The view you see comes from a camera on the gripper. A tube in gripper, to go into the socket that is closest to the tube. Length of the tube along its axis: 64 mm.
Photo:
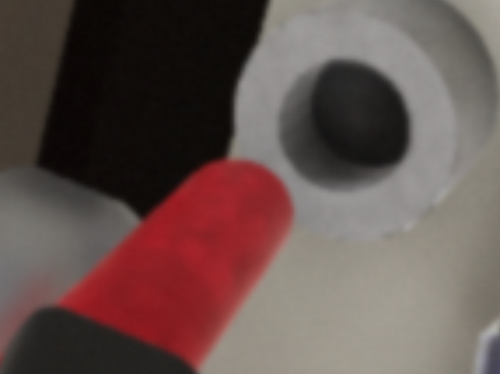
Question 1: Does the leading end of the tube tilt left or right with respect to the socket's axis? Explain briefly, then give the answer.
Leading end at (236, 212)
20 mm back along its center line: (169, 290)
If it were straight, that would be at (152, 274)
The difference has a component of 16.3 px right
At about 9.46 px/mm, that's 16.3 / 9.46 = 1.7 mm
Its rear end leans asin(1.7 / 20) = 5° that way, so its leading end points left
=> Left
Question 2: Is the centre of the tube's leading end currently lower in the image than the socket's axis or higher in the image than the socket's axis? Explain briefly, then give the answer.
Leading end at (236, 212), socket at (342, 126)
Gap along the axis ≈ 31.8 mm
Pushed straight in, it lands at (335, 138)
Its miss has a component of 12.7 px down in the image
Scale that way ≈ 7.55 px/mm
Offset = 12.7 / 7.55 = 1.7 mm
=> Lower
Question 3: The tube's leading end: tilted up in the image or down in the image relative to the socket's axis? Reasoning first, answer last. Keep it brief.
Leading end at (236, 212)
20 mm back along its center line: (169, 290)
If it were straight, that would be at (152, 274)
The difference has a component of 13.6 px down in the image
At about 9.88 px/mm, that's 13.6 / 9.88 = 1.4 mm
Its rear end leans asin(1.4 / 20) = 4° that way, so its leading end points up in the image
=> Up
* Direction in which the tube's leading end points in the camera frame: [0.25, -0.24, 0.94]
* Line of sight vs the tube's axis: 29°
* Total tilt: 6°
